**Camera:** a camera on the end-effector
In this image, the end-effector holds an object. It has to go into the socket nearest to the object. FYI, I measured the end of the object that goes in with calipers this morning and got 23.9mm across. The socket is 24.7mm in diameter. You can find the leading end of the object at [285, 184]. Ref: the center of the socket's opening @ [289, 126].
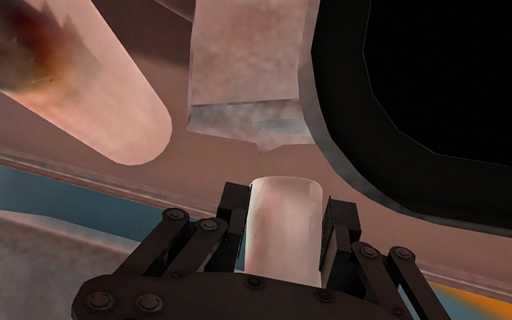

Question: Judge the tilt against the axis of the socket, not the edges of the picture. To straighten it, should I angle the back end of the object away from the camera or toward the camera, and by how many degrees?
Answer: Away from the camera, 7 degrees
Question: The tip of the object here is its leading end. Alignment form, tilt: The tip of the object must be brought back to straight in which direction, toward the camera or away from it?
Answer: The tip must be brought back 7° toward the camera.
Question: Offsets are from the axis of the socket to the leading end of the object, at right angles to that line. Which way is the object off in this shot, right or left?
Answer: It's off to the left.
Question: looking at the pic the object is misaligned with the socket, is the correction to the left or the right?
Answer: to the right
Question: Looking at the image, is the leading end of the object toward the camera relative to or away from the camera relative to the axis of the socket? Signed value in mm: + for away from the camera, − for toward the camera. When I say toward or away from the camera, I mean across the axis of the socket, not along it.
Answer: 0.1
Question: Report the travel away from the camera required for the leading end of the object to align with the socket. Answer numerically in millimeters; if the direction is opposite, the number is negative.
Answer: -0.1
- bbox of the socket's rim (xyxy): [251, 118, 326, 133]
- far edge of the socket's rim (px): [288, 133]
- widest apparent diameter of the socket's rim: 75 px
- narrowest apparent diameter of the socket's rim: 15 px
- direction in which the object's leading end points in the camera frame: [0.05, -0.96, 0.26]
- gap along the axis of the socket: 19.1 mm
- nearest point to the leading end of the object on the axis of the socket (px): [287, 184]
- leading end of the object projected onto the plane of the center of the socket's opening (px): [287, 126]
